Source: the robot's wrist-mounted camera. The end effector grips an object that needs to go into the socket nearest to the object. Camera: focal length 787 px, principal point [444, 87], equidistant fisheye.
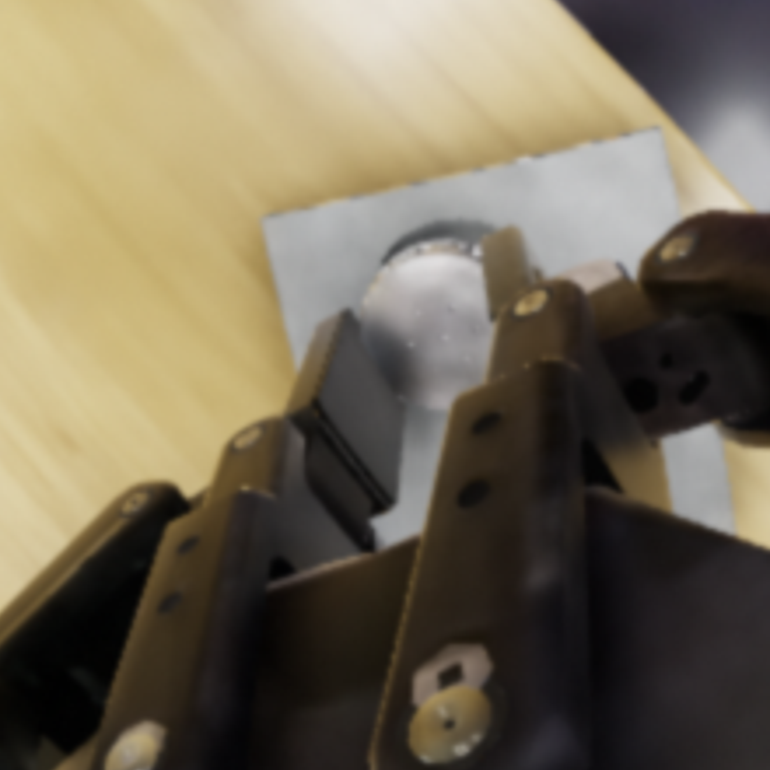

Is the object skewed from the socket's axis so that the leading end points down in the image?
no
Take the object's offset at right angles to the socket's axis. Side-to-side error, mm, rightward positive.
-1.9 mm
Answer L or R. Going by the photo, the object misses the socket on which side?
L
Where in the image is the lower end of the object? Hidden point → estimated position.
[446, 318]
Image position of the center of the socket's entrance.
[457, 307]
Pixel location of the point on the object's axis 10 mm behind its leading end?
[443, 337]
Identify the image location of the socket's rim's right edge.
[547, 307]
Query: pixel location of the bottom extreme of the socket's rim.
[457, 393]
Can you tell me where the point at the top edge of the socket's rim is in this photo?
[457, 218]
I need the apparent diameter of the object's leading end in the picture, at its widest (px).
163
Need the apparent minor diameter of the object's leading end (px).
152
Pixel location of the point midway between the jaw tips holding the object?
[439, 313]
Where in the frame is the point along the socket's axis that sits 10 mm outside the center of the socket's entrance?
[456, 317]
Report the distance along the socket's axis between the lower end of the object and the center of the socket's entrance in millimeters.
Can't tell exactly when looking along the axis: about 6 to 23 mm. A look from the side would settle it.
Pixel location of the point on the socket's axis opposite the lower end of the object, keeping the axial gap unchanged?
[456, 319]
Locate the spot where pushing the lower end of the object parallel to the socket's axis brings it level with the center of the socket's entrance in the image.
[448, 306]
